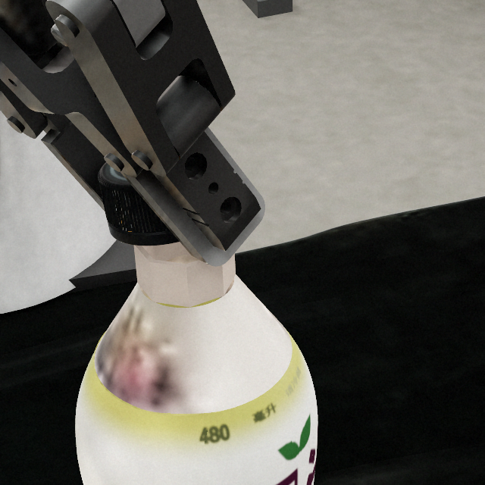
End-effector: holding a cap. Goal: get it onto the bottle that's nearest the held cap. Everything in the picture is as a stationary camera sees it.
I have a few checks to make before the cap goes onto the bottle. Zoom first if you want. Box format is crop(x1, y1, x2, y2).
crop(70, 110, 310, 350)
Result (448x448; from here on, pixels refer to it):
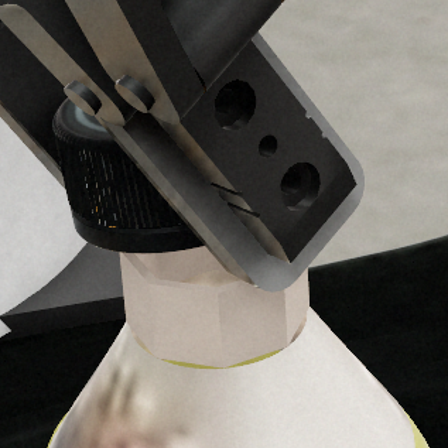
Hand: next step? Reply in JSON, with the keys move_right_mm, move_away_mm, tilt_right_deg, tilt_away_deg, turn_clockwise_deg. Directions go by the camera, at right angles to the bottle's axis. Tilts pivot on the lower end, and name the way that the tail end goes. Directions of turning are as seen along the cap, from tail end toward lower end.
{"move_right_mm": 3.1, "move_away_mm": -0.9, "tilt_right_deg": 7, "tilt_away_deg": -8, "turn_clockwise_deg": 0}
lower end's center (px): (186, 201)
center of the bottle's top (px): (212, 241)
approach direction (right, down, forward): [0.04, 0.83, 0.55]
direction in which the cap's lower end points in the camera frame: [0.17, 0.89, 0.43]
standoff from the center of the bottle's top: 6.3 mm
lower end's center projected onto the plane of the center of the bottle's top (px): (189, 239)
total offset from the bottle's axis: 3.2 mm
